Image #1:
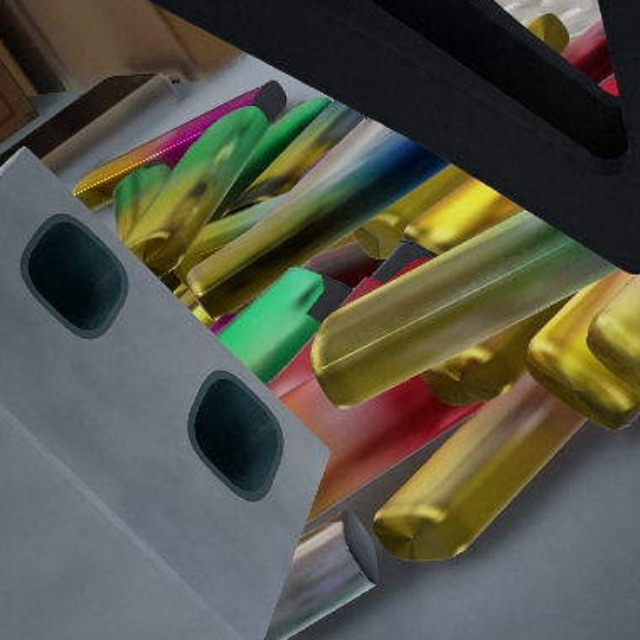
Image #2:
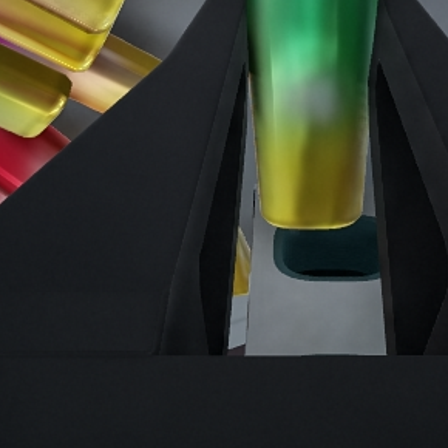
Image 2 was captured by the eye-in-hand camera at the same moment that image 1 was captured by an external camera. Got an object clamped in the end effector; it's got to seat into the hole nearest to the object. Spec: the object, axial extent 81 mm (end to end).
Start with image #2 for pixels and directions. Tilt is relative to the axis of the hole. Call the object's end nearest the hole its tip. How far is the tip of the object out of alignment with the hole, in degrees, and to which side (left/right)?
2 degrees, right
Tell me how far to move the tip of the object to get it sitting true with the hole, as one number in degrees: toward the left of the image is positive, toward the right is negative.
2°
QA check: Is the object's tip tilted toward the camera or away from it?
The tip is tilted 12° toward the camera.
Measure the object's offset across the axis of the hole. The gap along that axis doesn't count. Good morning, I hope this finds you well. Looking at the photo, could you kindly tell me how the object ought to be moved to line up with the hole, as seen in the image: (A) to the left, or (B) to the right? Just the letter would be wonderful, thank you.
B
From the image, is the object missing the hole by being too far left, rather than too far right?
Yes
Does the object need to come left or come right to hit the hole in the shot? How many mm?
Right, 6 mm
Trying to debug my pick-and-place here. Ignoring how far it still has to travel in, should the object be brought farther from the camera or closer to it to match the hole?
Closer
